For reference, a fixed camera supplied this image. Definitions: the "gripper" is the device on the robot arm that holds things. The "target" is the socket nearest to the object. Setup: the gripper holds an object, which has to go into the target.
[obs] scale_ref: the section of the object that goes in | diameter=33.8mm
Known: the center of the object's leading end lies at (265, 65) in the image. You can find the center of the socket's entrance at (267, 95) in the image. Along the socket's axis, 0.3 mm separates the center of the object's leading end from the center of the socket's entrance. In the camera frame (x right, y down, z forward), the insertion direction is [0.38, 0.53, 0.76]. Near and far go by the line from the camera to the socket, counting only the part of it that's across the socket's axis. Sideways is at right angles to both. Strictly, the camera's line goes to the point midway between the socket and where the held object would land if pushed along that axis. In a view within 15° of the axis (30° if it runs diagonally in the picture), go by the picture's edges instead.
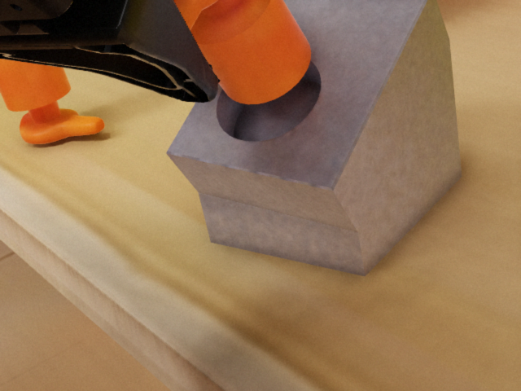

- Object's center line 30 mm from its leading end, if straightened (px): (229, 4)
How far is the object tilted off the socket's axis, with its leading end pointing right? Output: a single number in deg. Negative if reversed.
0.1
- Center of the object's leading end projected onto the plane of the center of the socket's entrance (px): (265, 66)
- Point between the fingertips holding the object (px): (221, 19)
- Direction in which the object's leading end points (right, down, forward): [0.38, 0.52, 0.76]
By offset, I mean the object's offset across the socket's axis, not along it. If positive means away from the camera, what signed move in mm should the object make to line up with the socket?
-12.9 mm
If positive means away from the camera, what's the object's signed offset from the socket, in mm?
+12.9 mm
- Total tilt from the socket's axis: 0.2°
